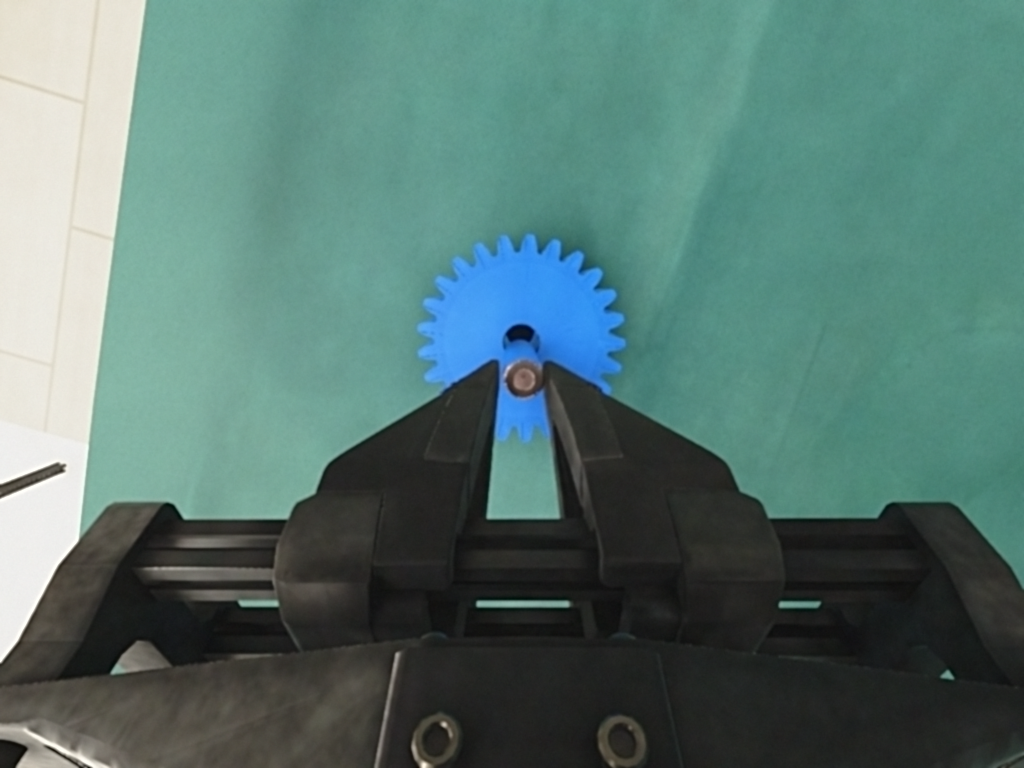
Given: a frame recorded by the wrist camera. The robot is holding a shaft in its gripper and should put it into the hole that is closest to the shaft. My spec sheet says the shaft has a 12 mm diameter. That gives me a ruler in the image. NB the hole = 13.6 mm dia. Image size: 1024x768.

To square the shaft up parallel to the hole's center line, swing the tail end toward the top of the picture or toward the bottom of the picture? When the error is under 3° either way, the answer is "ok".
ok
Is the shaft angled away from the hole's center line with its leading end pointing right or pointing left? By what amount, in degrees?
0.7° left
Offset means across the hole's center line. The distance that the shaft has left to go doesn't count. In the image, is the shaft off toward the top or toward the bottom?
Bottom
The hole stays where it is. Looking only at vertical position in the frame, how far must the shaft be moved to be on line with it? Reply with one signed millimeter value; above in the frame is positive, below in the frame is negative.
+4.7 mm
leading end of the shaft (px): [519, 355]
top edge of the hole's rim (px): [521, 324]
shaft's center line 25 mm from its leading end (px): [521, 365]
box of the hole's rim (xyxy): [504, 324, 538, 359]
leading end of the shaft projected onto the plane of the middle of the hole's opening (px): [519, 354]
